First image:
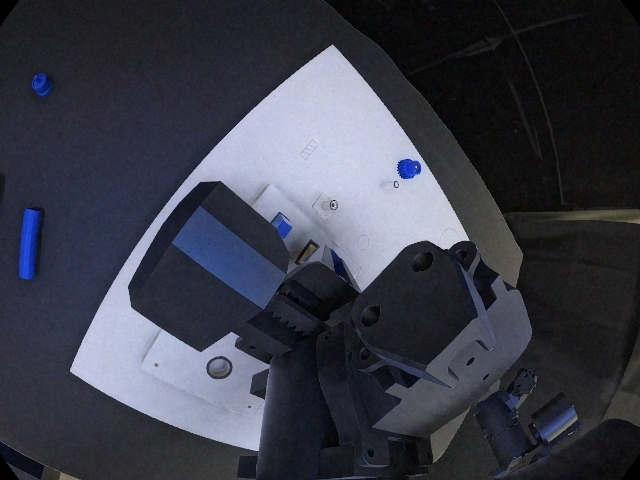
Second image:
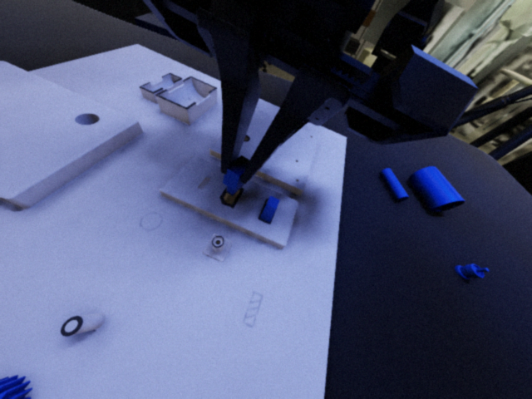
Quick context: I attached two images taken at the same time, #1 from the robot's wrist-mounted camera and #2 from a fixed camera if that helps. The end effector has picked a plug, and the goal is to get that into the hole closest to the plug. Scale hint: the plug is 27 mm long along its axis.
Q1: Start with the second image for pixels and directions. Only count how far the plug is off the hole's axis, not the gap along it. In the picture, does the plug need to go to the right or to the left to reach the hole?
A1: It needs to go to the left.
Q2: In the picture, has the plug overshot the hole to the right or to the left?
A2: It has overshot to the right.
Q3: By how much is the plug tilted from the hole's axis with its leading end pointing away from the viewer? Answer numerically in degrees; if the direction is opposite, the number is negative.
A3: -7
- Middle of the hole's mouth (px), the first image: (308, 256)
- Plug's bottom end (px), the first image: (313, 257)
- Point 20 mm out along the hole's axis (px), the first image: (321, 259)
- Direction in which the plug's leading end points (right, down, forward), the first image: [-0.38, -0.17, 0.91]
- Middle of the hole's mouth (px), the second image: (231, 194)
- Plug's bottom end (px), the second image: (234, 188)
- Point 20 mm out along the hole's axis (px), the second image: (233, 181)
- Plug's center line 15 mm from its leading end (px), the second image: (237, 176)
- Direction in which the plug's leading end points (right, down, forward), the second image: [-0.33, 0.60, 0.73]
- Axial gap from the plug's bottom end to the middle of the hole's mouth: 10 mm
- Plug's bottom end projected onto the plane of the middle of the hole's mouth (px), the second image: (233, 195)
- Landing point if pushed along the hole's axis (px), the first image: (307, 255)
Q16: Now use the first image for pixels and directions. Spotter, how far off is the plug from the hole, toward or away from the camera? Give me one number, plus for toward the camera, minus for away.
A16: +2 mm
